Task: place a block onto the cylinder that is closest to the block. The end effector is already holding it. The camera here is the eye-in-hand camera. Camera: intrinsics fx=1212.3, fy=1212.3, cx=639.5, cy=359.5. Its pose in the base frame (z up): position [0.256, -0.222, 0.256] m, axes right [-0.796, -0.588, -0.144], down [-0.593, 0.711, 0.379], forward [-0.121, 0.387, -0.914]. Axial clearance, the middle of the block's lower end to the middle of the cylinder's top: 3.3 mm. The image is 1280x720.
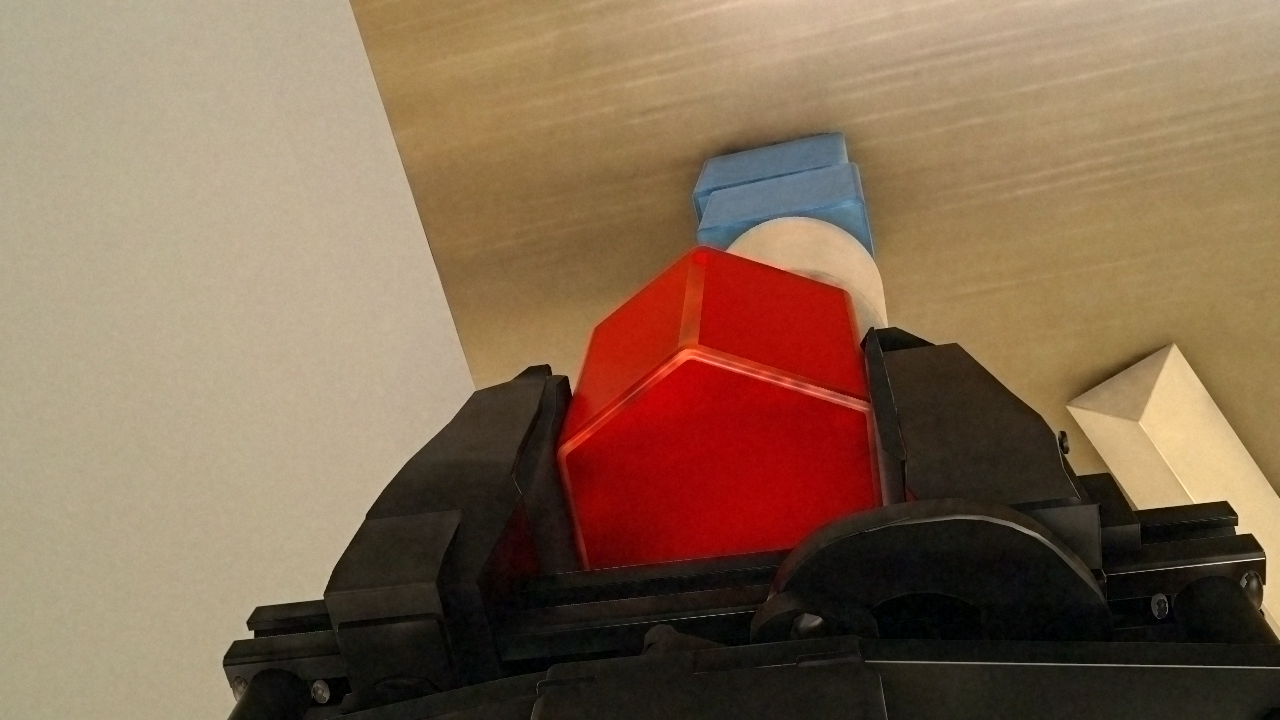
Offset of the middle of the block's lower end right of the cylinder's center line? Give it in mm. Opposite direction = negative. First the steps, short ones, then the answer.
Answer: Leading end at (728, 377), cylinder at (792, 362)
Gap along the axis ≈ 3.3 mm
Pushed straight on, it lands at (730, 368)
Its miss has a component of 60.3 px left
Scale that way ≈ 6.69 px/mm
Offset = 60.3 / 6.69 = 9.0 mm
So: -9.0
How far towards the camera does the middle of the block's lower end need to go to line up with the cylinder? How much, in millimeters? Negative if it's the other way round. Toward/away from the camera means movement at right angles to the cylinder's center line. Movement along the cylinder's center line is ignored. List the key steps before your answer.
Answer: Leading end at (728, 377), cylinder at (792, 362)
Gap along the axis ≈ 3.3 mm
Pushed straight on, it lands at (730, 368)
Its miss has a component of 14.3 px away from the camera
Scale that way ≈ 6.14 px/mm
Offset = 14.3 / 6.14 = 2.3 mm
So: 2.3
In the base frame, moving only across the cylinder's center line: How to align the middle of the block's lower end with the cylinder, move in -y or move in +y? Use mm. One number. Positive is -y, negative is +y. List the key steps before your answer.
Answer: Move right ≈ 9.0 mm, along [-0.85, -0.52, 0.00]
Move away from the camera ≈ -2.3 mm, along [-0.52, 0.85, 0.00]
y: 9.0 × -0.52 + -2.3 × 0.85 = -6.6 mm
So: 6.6
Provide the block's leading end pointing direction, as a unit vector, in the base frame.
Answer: [0.05, 0.03, -1.00]
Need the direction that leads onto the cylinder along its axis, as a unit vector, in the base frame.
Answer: [0.00, 0.00, -1.00]
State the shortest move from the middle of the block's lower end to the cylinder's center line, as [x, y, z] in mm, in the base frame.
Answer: [-6.5, -6.7, 0.0]
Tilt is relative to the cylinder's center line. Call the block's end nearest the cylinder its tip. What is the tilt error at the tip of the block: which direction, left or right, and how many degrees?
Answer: Left, 3°
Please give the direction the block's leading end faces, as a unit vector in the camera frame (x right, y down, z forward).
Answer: [0.09, -0.38, 0.92]
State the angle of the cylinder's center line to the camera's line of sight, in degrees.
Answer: 22 degrees
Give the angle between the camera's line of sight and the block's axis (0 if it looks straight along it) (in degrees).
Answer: 23 degrees
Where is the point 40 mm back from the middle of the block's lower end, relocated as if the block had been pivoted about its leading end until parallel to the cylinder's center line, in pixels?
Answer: (703, 509)
